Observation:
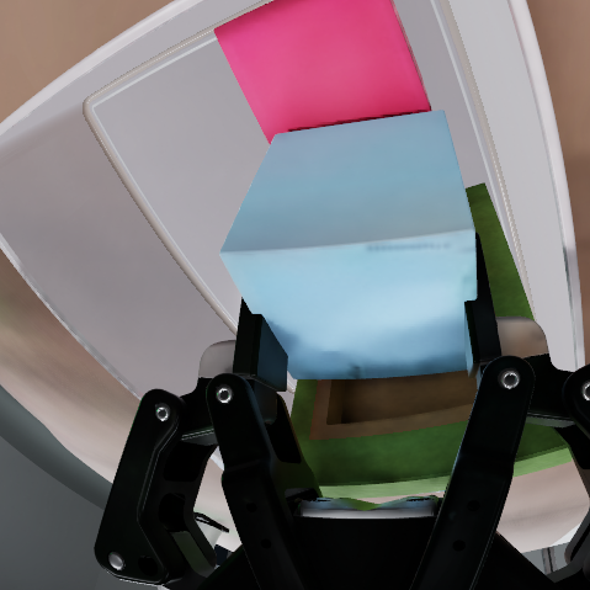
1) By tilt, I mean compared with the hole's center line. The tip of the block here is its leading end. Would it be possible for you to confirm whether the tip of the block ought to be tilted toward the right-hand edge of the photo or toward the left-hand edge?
It ought to be tilted toward the right-hand edge.
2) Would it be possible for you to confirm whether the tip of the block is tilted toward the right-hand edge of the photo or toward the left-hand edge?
It is tilted toward the left-hand edge.
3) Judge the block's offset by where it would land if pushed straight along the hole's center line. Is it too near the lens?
No
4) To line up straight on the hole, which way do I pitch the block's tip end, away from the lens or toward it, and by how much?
Toward the lens, 7°
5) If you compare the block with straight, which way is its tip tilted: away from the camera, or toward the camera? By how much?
Away from the camera, 7 degrees
